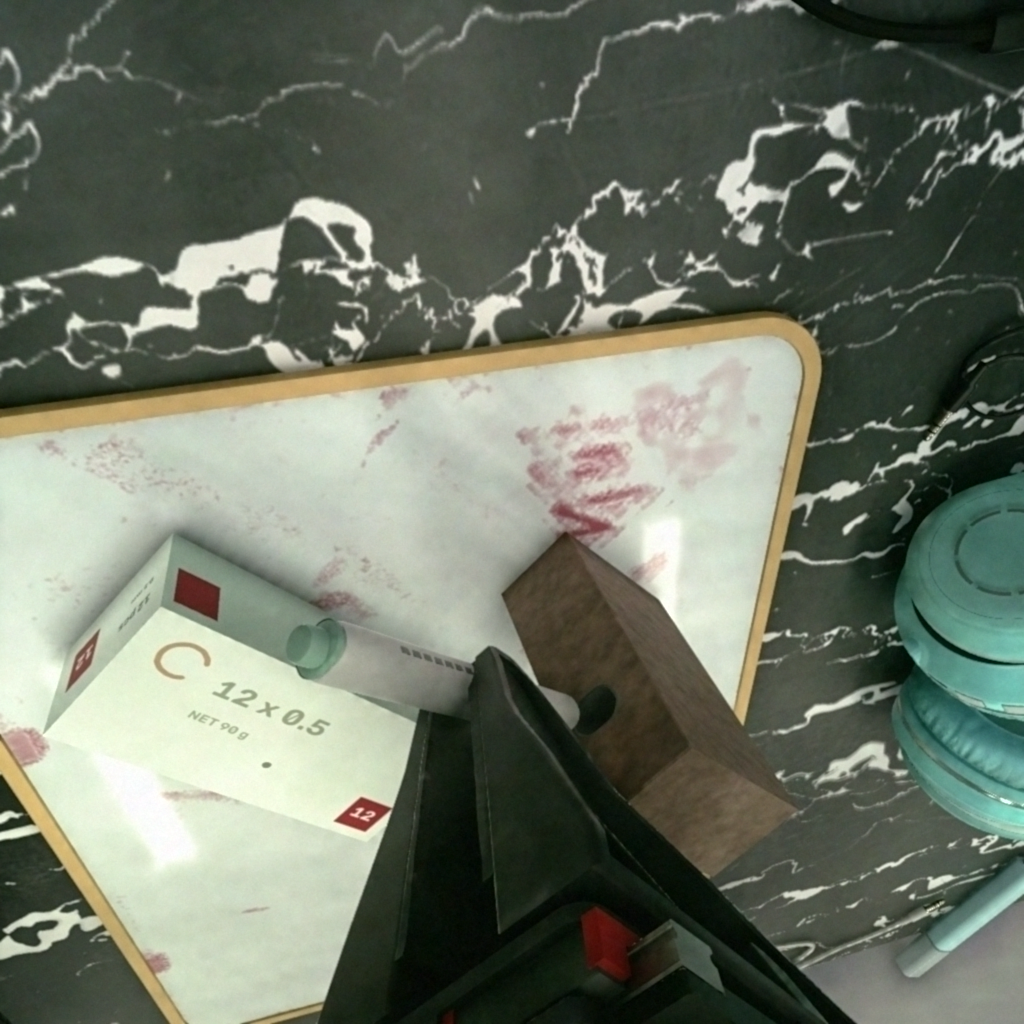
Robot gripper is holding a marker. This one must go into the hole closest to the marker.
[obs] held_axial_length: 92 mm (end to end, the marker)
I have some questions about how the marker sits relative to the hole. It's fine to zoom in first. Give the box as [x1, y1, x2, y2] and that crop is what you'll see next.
[490, 650, 670, 830]
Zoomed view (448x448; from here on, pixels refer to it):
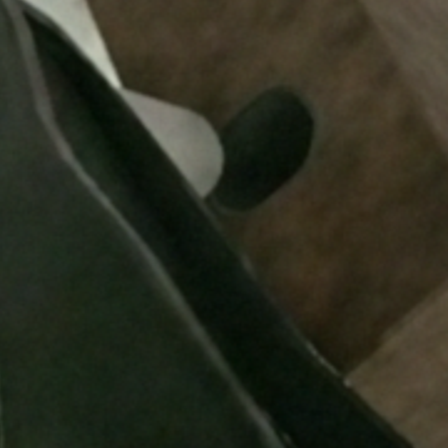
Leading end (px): (178, 170)
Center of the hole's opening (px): (260, 150)
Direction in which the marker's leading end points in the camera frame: [0.59, 0.35, 0.73]
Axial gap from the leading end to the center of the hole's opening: 2 mm
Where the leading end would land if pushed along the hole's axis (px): (192, 178)
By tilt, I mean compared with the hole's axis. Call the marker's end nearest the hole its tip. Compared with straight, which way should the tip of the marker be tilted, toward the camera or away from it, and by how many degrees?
Toward the camera, 12°
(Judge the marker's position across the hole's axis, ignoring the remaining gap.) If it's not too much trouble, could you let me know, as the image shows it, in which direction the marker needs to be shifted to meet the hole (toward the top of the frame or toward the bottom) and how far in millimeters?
Toward the top of the frame, 6 mm
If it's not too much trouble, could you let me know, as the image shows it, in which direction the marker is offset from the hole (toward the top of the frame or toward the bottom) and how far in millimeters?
Toward the bottom of the frame, 6 mm
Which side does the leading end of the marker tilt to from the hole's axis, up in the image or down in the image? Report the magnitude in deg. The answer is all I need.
Up, 6°
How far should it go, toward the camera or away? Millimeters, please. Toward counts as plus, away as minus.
+7 mm
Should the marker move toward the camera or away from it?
toward
